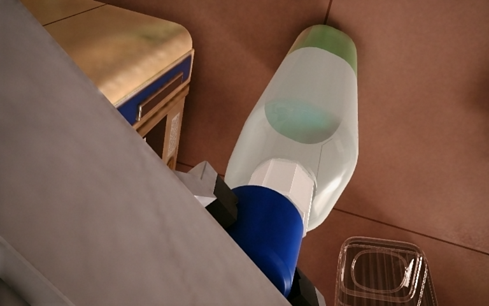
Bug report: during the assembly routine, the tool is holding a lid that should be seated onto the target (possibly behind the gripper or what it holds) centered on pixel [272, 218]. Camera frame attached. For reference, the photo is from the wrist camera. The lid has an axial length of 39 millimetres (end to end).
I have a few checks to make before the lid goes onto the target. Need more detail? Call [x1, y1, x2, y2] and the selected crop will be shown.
[180, 146, 340, 306]
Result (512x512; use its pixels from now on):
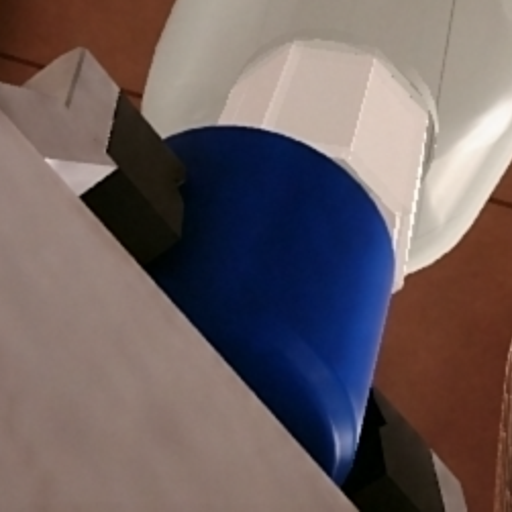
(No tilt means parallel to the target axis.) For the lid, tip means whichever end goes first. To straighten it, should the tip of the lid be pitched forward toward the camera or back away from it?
The tip should be pitched back away from the camera.
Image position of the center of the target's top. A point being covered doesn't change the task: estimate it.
(296, 232)
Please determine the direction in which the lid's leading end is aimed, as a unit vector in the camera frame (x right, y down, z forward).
[0.26, -0.49, 0.83]
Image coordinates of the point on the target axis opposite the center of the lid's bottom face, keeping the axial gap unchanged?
(291, 252)
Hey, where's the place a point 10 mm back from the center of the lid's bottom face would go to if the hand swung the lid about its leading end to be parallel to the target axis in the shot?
(229, 305)
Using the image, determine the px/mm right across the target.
10.0
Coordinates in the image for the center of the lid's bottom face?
(251, 243)
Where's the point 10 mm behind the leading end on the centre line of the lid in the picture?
(225, 310)
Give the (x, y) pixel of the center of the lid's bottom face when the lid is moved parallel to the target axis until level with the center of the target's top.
(257, 224)
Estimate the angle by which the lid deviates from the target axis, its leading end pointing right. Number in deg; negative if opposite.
1.0
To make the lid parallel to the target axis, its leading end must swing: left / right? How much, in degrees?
1.0 deg left
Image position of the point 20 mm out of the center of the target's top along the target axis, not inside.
(258, 362)
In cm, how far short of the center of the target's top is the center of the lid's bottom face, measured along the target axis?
0.3 cm
